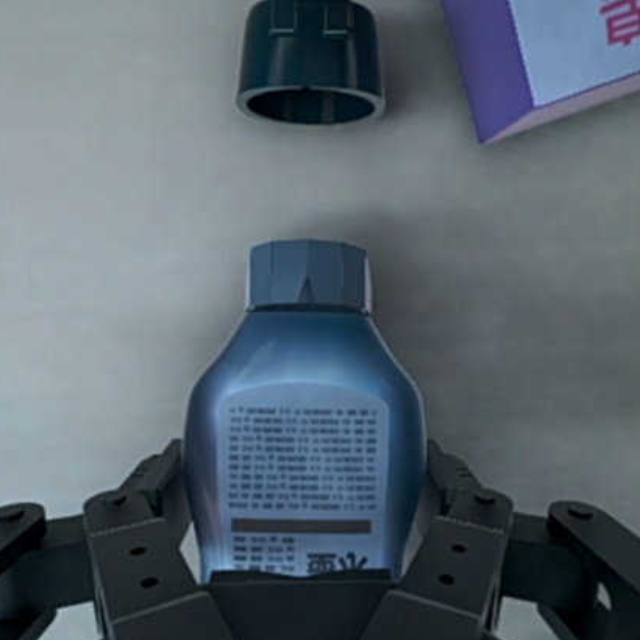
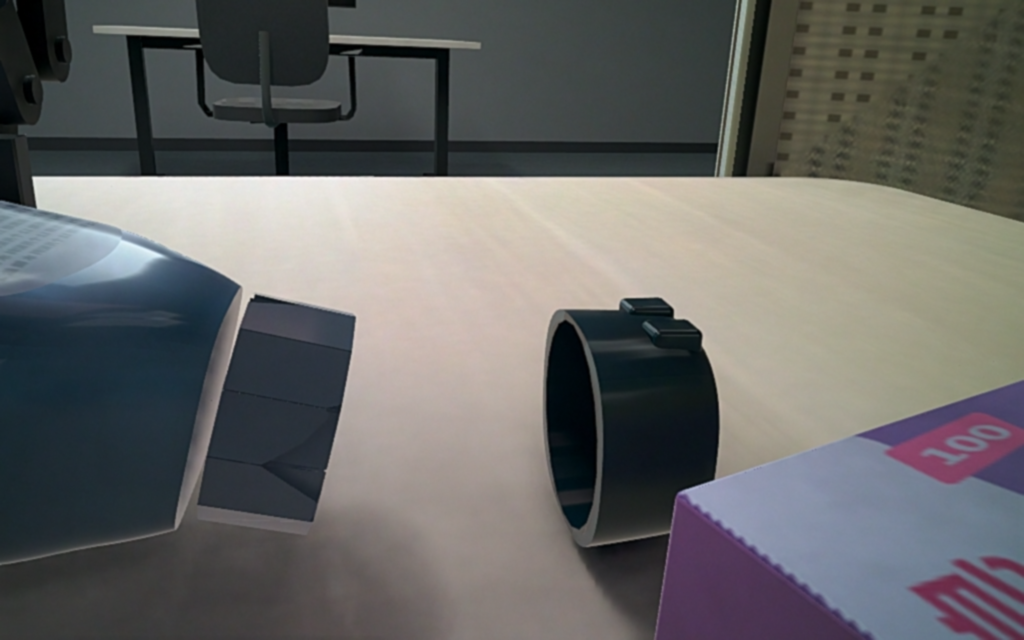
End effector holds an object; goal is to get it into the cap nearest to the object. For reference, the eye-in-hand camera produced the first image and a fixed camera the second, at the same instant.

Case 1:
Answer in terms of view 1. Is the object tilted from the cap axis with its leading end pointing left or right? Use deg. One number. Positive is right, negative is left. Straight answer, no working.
0.6
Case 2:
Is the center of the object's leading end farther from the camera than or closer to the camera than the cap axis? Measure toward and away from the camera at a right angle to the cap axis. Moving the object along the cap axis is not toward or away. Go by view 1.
Closer
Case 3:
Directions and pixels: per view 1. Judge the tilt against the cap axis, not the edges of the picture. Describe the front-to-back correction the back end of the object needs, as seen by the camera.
Leaning away from the camera
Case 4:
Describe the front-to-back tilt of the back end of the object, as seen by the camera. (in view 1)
Leaning toward the camera
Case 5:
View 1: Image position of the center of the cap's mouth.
[311, 108]
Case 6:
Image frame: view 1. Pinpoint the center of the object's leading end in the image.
[308, 256]
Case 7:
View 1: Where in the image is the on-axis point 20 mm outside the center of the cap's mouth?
[310, 187]
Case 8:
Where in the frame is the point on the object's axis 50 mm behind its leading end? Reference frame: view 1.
[305, 433]
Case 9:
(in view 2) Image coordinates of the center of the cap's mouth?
[568, 423]
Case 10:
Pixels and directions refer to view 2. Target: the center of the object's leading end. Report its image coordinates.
[331, 420]
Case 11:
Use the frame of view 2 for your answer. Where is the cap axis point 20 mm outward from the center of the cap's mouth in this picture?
[449, 429]
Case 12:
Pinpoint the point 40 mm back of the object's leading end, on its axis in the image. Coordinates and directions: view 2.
[57, 367]
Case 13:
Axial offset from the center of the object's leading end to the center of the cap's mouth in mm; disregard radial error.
38.7 mm
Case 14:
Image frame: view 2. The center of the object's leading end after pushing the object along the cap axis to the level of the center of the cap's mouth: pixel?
[568, 408]
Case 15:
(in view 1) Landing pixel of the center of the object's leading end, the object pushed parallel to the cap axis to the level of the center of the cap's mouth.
[310, 105]
